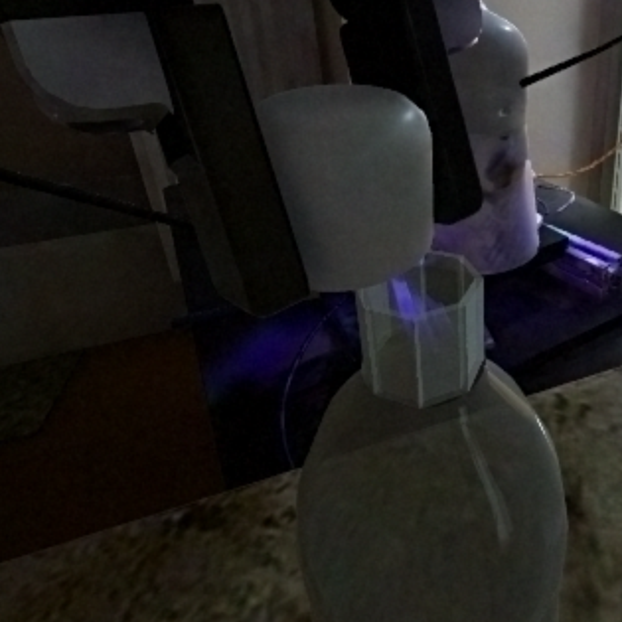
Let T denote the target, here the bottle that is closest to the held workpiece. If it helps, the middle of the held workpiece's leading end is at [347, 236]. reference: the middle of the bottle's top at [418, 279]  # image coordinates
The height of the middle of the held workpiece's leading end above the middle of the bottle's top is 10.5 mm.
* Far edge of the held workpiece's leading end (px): [348, 194]
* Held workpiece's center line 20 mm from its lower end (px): [336, 122]
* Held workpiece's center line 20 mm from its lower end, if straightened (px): [331, 118]
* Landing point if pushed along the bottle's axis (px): [354, 289]
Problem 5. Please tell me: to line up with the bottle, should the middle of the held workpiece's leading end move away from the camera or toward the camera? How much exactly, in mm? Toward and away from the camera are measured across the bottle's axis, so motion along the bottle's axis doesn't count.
Away, 0.5 mm
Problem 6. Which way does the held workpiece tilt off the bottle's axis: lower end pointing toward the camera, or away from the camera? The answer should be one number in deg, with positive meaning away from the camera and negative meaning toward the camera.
+7
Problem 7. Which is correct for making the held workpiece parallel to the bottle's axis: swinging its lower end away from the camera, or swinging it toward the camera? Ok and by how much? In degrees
Toward, 7°
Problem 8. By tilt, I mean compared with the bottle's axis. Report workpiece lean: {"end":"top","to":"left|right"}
{"end":"top","to":"right"}
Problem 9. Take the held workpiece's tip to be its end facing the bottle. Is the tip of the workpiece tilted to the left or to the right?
The tip is tilted to the left.
